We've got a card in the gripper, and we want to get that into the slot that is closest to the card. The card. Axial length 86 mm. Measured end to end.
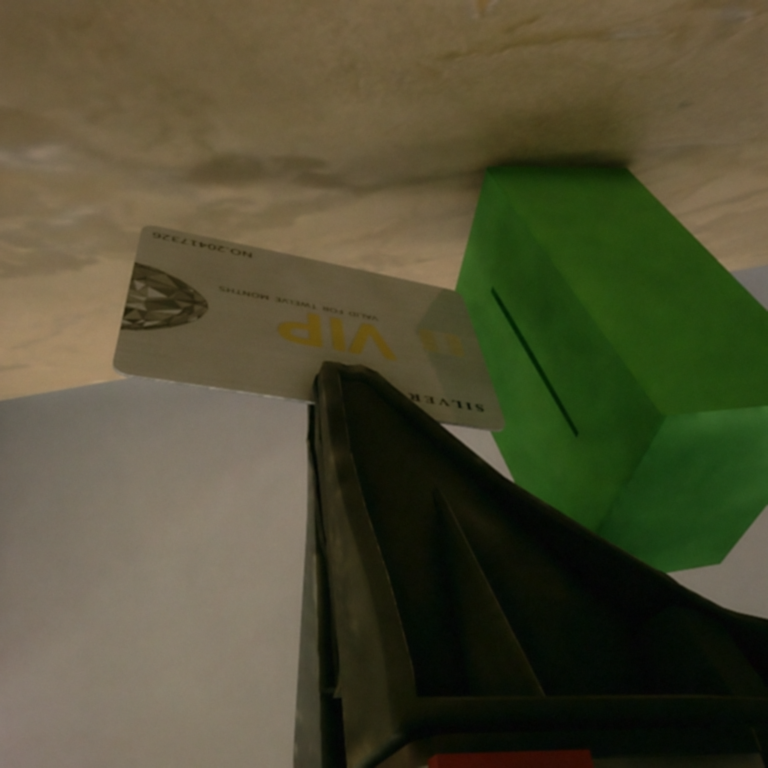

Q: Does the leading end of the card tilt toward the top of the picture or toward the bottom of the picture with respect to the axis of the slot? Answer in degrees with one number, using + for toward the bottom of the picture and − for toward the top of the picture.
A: 13
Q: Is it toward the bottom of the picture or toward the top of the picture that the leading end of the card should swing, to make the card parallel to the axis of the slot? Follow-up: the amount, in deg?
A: up, 13°
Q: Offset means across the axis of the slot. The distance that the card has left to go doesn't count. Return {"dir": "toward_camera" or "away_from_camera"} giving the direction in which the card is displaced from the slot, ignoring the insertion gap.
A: {"dir": "away_from_camera"}
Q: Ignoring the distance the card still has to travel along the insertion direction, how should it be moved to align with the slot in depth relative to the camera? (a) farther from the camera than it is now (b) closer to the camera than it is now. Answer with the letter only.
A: b
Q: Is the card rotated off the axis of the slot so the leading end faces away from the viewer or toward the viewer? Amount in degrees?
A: away, 1°
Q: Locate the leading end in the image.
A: (481, 355)
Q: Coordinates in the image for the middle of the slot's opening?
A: (530, 354)
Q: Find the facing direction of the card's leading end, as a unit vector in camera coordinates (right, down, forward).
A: [0.94, 0.15, 0.30]
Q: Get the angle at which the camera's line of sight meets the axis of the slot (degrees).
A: 62°
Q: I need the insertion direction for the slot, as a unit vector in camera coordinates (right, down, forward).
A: [0.96, -0.07, 0.28]
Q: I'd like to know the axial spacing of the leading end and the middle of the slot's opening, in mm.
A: 11 mm
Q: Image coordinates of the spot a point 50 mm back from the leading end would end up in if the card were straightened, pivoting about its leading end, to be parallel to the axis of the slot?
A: (285, 367)
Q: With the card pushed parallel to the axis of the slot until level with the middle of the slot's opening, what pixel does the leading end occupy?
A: (520, 352)
